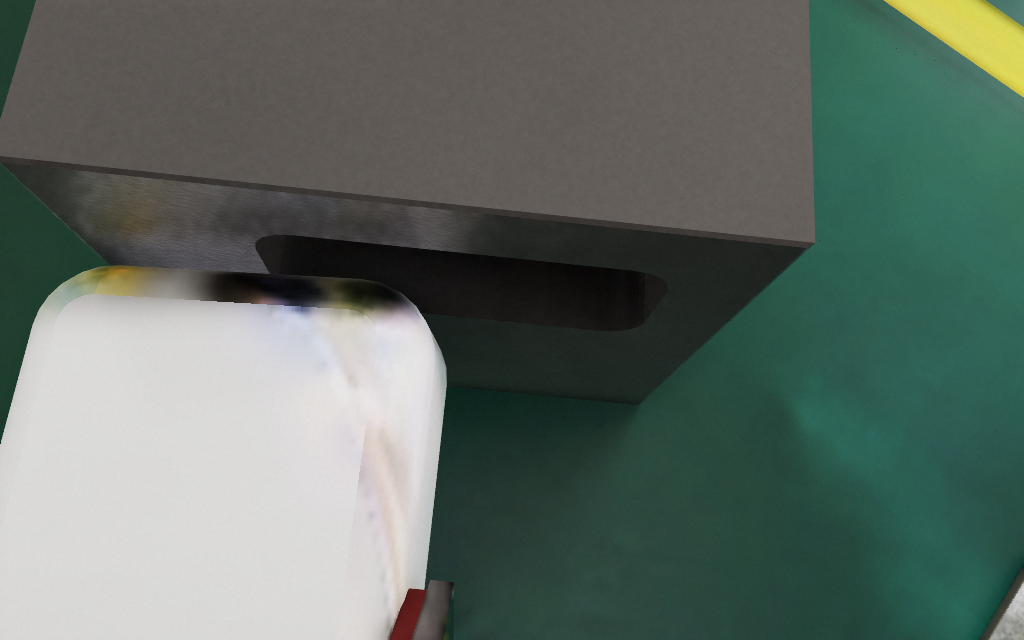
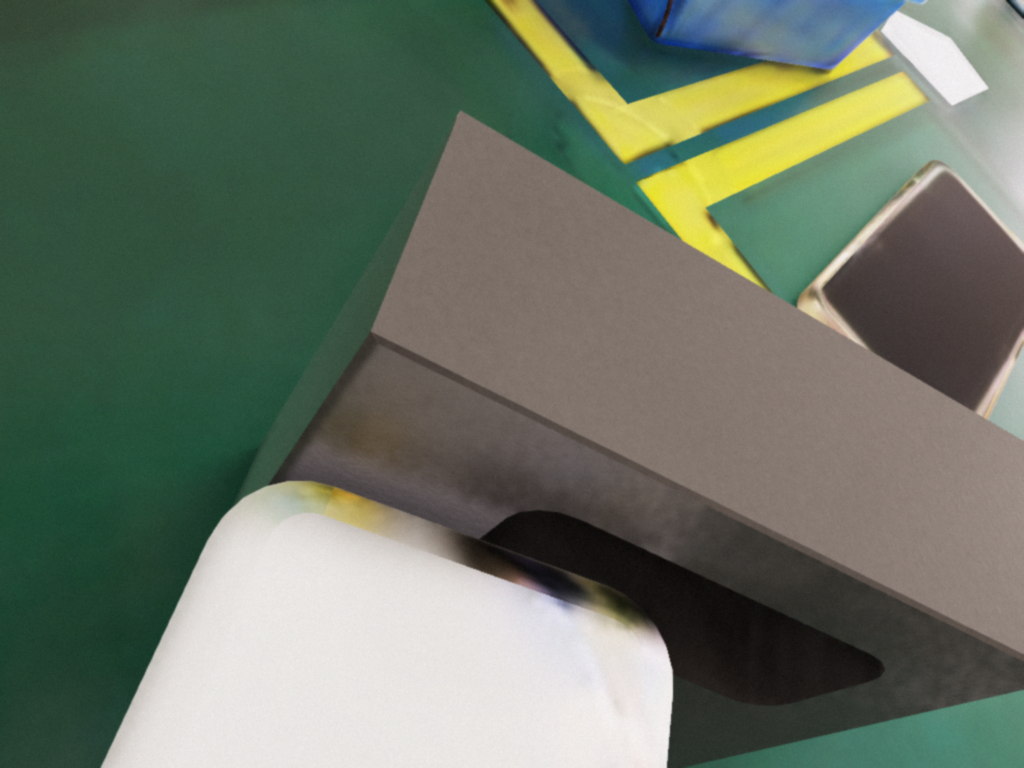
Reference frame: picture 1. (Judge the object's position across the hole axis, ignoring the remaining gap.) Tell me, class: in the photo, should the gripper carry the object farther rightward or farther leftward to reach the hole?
It should carry it farther rightward.

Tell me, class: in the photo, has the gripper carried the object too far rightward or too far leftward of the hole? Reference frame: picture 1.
It has carried it too far leftward.

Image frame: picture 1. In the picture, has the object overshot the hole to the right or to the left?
It has overshot to the left.

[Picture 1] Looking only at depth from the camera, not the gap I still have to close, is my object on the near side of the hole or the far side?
It's on the far side.

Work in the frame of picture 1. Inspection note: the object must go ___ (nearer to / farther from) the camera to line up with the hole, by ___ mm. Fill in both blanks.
Nearer to, 10 mm

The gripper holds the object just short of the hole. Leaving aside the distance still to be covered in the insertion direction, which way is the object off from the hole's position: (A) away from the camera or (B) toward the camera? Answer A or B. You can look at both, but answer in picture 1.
A
